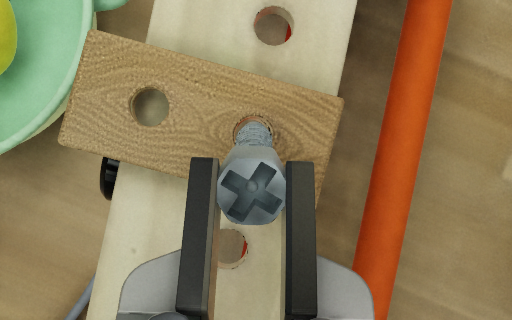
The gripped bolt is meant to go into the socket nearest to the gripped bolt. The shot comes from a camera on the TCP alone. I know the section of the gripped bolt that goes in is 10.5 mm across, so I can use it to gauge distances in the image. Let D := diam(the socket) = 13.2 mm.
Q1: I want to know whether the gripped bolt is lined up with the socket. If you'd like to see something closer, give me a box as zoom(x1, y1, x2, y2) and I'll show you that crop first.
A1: zoom(210, 50, 330, 170)
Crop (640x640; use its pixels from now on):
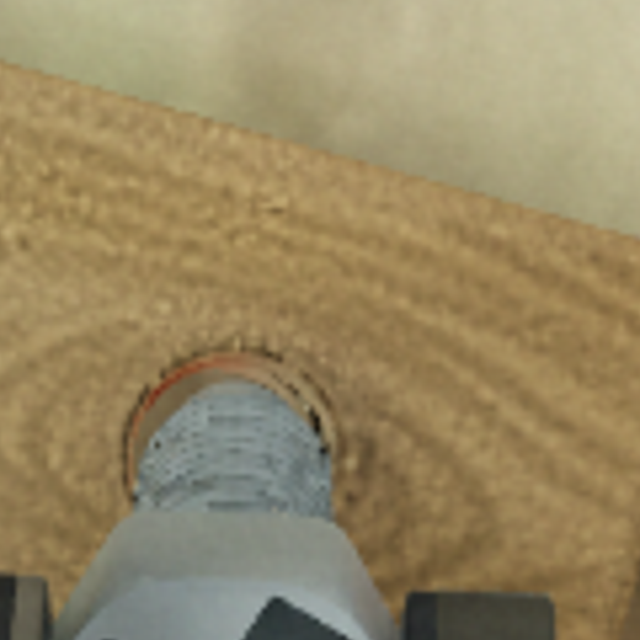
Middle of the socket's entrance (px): (233, 458)
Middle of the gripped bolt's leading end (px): (236, 446)
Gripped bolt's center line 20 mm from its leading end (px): (232, 544)
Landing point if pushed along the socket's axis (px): (234, 452)
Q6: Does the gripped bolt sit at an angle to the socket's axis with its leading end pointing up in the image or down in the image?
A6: Up
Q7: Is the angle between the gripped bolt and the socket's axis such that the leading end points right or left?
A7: Right
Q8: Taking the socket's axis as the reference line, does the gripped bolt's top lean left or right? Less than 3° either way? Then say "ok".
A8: ok
